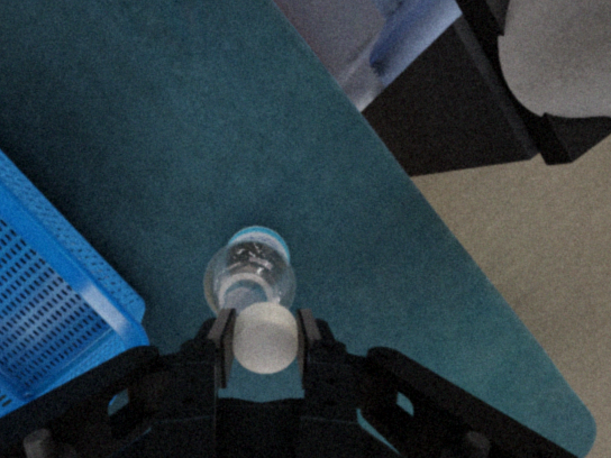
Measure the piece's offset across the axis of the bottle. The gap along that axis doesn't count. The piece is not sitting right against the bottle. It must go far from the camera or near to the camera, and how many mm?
Near to the camera, by 4.2 mm.

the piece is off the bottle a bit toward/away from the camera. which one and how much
away, 4.2 mm

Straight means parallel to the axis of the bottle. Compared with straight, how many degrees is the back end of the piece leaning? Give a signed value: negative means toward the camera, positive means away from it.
+7.4°

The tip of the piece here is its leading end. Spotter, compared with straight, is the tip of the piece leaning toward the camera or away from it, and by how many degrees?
Toward the camera, 7.4°

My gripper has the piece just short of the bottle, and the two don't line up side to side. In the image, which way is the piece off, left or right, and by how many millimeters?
Right, 12.9 mm

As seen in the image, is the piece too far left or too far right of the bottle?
Too far right

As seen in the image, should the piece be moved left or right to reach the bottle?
Left
